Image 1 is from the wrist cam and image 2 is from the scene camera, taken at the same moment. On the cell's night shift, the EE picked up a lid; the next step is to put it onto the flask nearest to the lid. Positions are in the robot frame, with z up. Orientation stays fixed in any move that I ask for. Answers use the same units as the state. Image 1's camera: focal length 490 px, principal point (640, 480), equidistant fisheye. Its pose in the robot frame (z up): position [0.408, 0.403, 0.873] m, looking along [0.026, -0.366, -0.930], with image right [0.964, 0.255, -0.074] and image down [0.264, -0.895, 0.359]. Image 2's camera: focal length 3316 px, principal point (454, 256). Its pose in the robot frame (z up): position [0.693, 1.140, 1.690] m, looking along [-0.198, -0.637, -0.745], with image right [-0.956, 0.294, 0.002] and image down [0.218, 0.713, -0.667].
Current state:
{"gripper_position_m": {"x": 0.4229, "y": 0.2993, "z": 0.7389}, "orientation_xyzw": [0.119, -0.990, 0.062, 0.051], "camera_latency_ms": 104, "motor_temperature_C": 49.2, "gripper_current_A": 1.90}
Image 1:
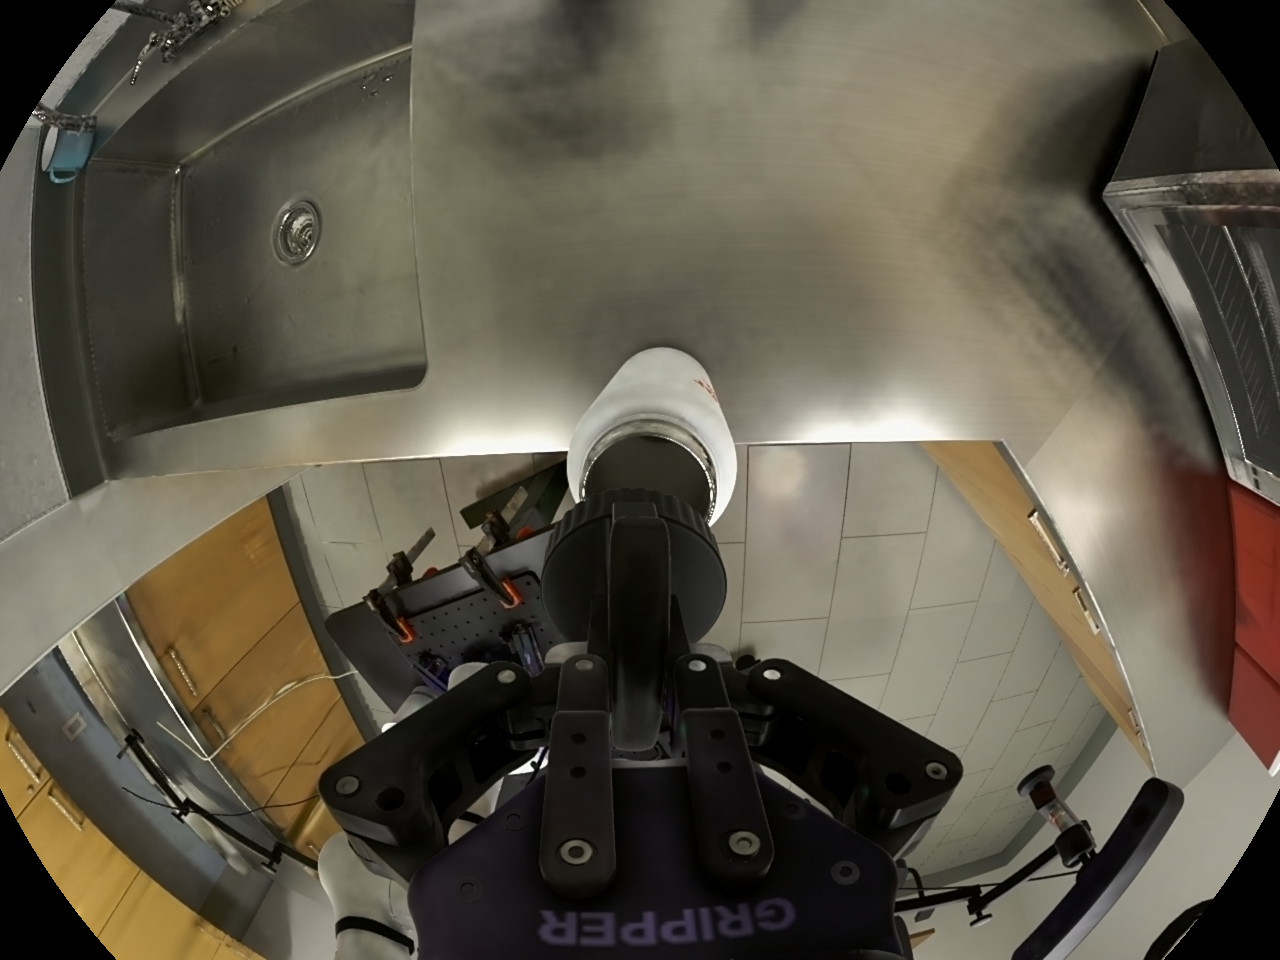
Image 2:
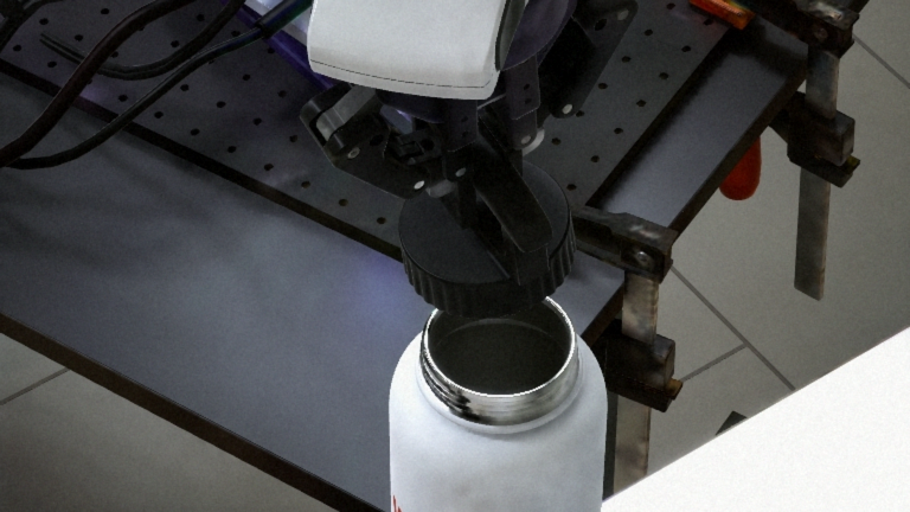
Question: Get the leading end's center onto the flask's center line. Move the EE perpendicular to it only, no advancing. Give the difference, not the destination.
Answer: {"x": -0.0001, "y": 0.0145, "z": 0.0000}
